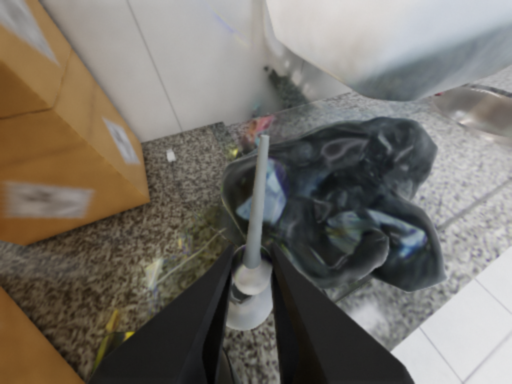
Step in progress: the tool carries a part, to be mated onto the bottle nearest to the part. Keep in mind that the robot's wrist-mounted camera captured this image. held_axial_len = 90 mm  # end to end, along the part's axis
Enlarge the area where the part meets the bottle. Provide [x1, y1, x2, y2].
[210, 200, 350, 340]
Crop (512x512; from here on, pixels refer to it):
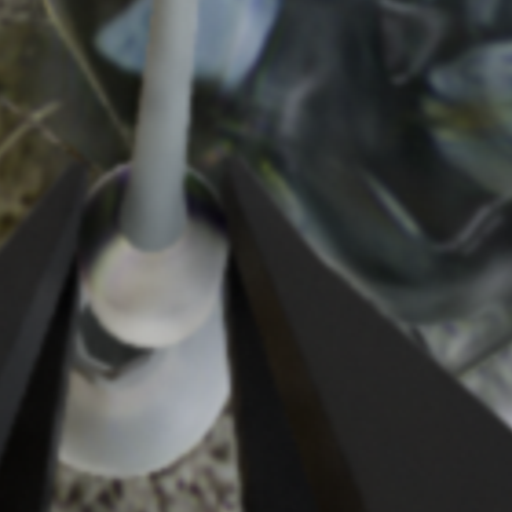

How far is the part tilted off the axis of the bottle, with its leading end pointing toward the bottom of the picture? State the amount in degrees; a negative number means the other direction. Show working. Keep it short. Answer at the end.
Leading end at (152, 269)
50 mm back along its center line: (153, 130)
If it were straight, that would be at (148, 213)
The difference has a component of 84.1 px toward the top of the picture
At about 8.49 px/mm, that's 84.1 / 8.49 = 9.9 mm
Its tail end leans asin(9.9 / 50) = 11° that way, so its leading end points toward the bottom of the picture
Answer: 11

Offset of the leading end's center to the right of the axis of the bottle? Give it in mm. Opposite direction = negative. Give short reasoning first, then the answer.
Leading end at (152, 269), bottle at (112, 319)
Gap along the axis ≈ 12.4 mm
Pushed straight on, it lands at (153, 277)
Its miss has a component of 39.3 px to the right
Scale that way ≈ 5.06 px/mm
Offset = 39.3 / 5.06 = 7.8 mm
Answer: 7.8

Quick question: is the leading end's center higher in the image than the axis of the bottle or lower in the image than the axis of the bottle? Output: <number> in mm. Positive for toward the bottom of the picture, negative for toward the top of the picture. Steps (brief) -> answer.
Leading end at (152, 269), bottle at (112, 319)
Gap along the axis ≈ 12.4 mm
Pushed straight on, it lands at (153, 277)
Its miss has a component of 42.1 px toward the top of the picture
Scale that way ≈ 5.73 px/mm
Offset = 42.1 / 5.73 = 7.3 mm
Answer: -7.3

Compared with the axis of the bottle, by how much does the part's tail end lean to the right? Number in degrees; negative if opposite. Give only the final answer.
0

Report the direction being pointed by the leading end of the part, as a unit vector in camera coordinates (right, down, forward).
[-0.02, 0.70, 0.72]
